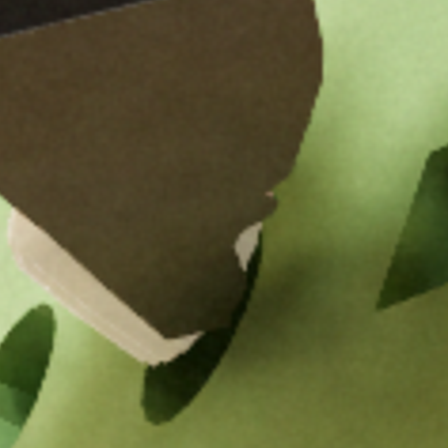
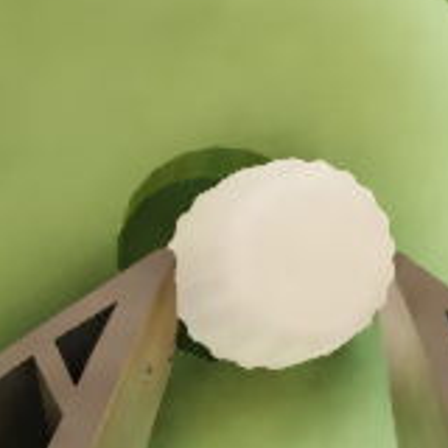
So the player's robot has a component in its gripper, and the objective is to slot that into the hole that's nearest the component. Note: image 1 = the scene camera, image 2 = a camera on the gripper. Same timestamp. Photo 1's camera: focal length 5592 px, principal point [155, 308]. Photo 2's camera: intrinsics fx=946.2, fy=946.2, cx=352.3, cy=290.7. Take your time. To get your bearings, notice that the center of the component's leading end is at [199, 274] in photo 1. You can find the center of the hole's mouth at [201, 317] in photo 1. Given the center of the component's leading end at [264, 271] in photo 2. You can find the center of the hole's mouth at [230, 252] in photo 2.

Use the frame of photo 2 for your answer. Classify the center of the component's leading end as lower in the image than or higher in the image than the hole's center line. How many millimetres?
2 mm lower
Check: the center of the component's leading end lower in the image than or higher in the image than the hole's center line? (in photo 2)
lower
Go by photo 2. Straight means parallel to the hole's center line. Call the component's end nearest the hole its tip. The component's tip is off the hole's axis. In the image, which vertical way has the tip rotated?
Up
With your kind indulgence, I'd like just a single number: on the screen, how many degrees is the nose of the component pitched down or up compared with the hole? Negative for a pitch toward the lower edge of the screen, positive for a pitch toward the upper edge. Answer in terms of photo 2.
+6.5°
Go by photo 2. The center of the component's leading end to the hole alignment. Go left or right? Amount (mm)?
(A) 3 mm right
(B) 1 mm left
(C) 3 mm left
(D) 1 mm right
C
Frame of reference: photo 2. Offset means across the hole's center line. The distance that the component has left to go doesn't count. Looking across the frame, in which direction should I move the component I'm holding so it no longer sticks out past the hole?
To the left.
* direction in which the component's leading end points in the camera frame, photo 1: [0.80, 0.49, 0.35]
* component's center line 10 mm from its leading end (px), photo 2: [296, 257]
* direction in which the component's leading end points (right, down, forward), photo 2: [-0.31, 0.07, 0.95]
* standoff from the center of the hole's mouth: 1 mm
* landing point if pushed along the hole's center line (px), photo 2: [261, 274]
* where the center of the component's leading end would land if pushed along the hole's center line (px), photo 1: [213, 281]
